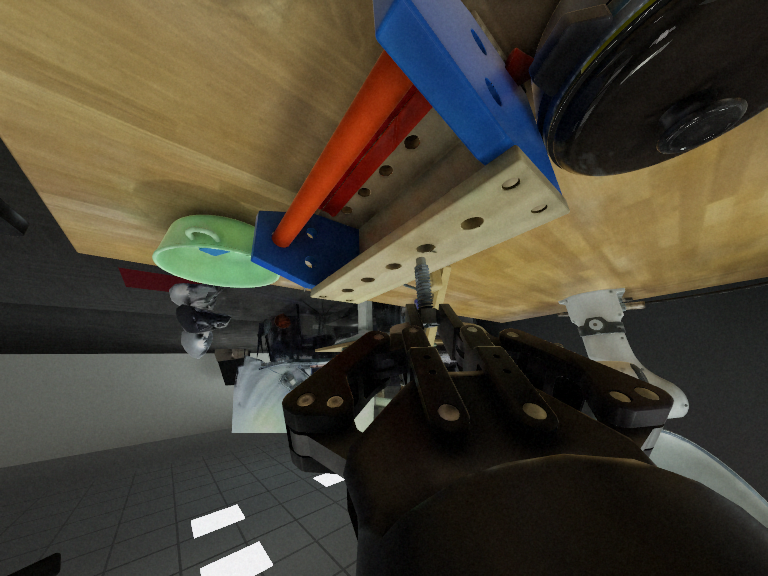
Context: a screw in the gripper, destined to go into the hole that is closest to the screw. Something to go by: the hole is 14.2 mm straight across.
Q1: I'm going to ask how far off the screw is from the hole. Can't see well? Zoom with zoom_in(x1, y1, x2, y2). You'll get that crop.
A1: zoom_in(350, 210, 450, 310)
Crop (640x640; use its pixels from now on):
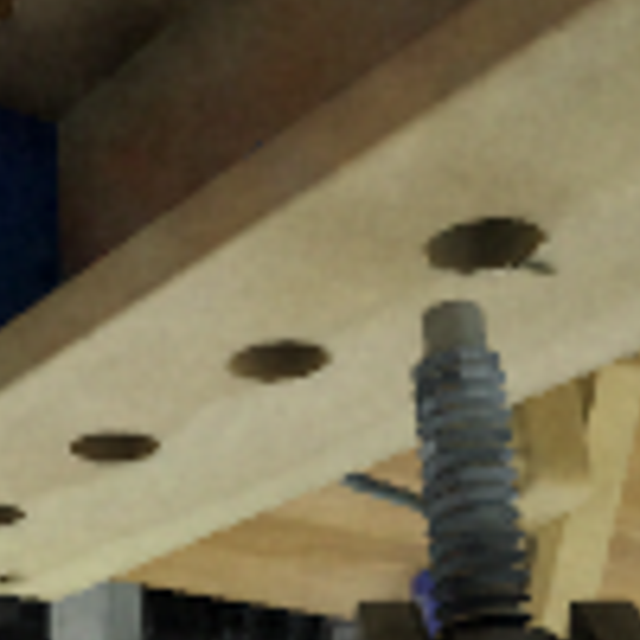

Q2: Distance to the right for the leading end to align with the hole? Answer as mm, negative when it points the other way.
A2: 4.7
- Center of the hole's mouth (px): (484, 247)
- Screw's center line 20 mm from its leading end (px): (467, 469)
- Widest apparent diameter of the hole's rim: 121 px
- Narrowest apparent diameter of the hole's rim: 54 px
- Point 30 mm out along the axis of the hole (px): (512, 480)
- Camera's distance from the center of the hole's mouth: 19.2 cm
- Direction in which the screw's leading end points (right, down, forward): [-0.04, -0.94, 0.33]
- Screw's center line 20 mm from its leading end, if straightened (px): (469, 469)
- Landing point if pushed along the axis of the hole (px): (444, 244)
